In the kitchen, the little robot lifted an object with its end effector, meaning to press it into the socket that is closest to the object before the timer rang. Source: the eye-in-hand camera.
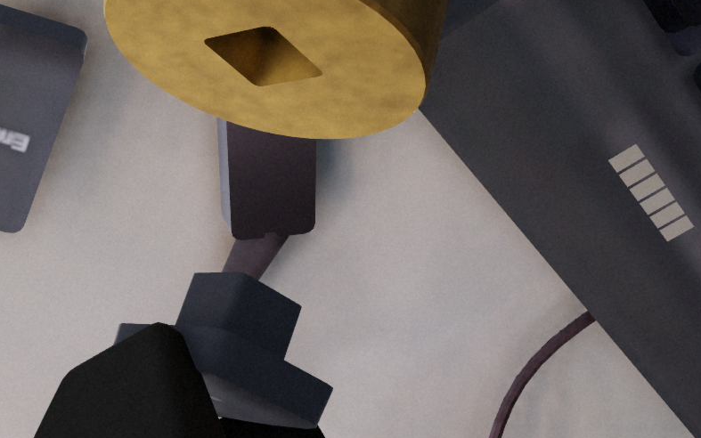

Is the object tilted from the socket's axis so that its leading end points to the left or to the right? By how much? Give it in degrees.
4° right

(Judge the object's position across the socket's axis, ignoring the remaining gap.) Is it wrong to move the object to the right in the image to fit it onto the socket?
Yes

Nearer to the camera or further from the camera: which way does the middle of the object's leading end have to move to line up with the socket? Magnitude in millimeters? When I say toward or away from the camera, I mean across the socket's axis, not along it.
3 mm nearer

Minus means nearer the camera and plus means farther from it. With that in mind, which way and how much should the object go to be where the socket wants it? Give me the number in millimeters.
-3 mm

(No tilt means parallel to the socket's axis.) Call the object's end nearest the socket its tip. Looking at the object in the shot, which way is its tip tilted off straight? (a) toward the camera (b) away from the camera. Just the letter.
a

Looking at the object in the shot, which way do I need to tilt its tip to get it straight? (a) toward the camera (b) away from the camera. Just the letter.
b

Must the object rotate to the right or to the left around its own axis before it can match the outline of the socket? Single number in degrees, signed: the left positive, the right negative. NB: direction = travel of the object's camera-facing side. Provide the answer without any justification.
-8
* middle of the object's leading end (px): (247, 290)
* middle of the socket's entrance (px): (263, 57)
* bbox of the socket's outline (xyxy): [200, 24, 326, 87]
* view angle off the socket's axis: 61°
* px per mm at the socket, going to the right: 9.6
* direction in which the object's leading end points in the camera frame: [0.32, -0.91, 0.27]
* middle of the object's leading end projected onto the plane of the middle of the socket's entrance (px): (304, 84)
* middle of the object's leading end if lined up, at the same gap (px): (202, 266)
